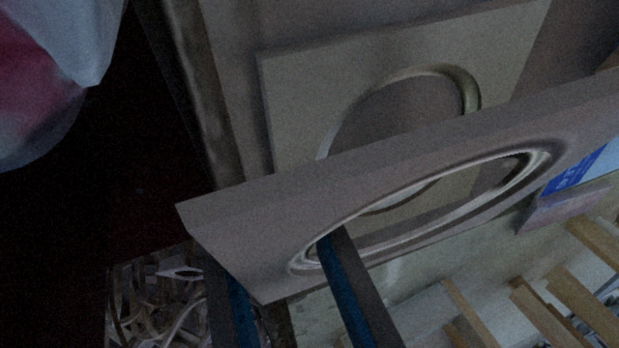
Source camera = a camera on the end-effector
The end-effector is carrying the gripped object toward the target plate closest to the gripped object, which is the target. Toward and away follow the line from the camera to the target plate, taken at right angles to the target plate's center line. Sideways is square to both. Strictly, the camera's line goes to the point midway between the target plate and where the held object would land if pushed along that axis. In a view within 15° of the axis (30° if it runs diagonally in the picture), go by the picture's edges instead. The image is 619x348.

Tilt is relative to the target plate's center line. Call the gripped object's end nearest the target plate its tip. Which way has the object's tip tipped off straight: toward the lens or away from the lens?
Toward the lens, by 15°.
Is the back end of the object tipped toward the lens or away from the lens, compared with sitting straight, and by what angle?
Away from the lens, 15°
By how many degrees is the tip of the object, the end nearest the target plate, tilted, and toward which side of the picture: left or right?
12° to the right
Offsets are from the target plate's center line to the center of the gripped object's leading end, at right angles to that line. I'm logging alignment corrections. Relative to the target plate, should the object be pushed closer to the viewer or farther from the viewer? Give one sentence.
It should be pushed farther from the viewer.
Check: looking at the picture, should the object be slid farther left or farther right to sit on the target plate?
Farther right
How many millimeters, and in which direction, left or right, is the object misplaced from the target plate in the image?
13.3 mm, left
